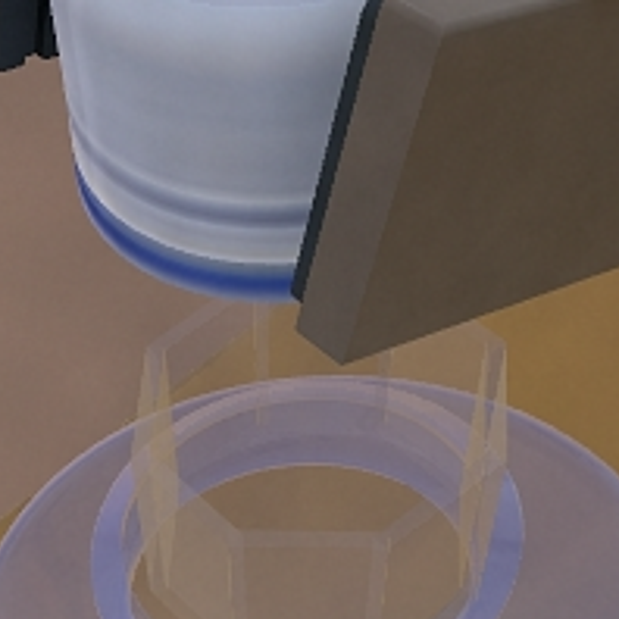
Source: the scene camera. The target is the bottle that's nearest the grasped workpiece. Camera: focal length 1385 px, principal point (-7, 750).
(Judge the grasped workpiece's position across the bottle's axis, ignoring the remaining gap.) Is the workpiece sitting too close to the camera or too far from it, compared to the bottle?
Too far
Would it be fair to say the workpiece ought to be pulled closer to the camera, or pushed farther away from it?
pulled
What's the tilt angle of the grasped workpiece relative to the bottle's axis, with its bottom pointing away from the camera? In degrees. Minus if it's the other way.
1
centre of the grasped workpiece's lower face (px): (298, 138)
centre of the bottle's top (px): (318, 401)
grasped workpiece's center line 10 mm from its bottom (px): (298, 18)
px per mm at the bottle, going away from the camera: 10.5
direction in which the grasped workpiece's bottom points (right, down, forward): [0.19, 0.45, 0.87]
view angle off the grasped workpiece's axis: 50 deg
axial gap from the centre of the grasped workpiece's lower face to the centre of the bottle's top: 6.9 mm
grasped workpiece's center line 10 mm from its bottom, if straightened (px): (299, 17)
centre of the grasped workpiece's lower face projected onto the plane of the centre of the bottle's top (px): (297, 212)
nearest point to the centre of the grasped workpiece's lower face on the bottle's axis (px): (320, 332)
